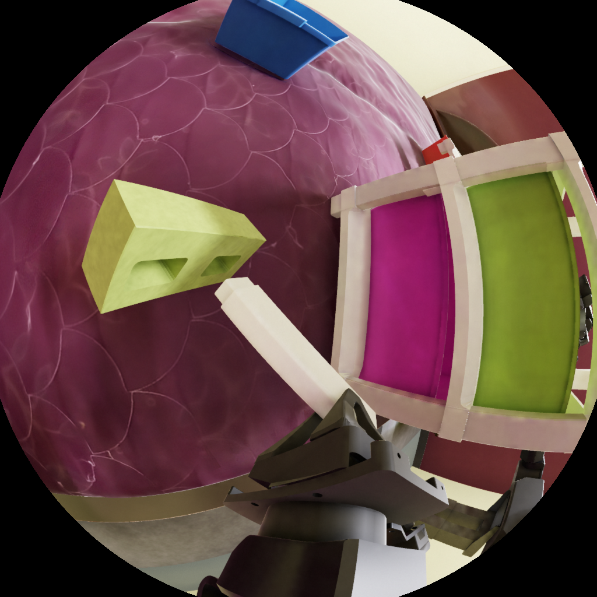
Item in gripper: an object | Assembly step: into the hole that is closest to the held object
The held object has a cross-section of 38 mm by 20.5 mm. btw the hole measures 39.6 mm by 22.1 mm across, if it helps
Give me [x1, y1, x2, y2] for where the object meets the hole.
[120, 160, 340, 380]
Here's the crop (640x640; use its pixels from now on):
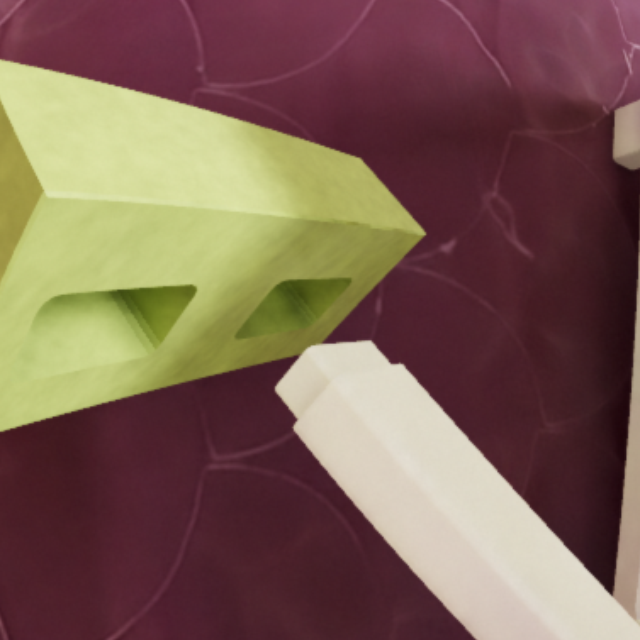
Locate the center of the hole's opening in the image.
(296, 306)
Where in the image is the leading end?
(325, 363)
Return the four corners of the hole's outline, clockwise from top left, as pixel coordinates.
(279, 280), (356, 277), (310, 327), (229, 341)
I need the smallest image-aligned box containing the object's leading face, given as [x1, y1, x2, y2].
[271, 340, 373, 391]
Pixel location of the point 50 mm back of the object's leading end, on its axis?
(448, 507)
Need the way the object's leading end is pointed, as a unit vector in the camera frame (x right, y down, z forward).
[-0.67, -0.74, 0.07]
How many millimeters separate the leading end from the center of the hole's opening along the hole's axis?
18.0 mm
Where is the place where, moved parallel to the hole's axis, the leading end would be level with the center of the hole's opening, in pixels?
(286, 314)
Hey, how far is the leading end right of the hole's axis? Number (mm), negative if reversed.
-3.4
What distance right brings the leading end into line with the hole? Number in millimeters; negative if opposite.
3.4
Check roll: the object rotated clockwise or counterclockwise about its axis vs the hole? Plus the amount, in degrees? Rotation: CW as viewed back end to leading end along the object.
clockwise, 2 degrees
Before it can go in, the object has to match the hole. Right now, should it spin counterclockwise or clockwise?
counterclockwise
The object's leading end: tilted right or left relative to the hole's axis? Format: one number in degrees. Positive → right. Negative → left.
-1
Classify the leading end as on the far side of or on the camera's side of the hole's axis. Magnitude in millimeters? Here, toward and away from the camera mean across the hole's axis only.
camera's side, 0.4 mm
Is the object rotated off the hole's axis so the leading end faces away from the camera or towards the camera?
away
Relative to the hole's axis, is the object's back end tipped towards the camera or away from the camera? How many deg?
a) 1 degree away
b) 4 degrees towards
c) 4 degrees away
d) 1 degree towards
b
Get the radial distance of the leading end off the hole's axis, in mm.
3.5 mm
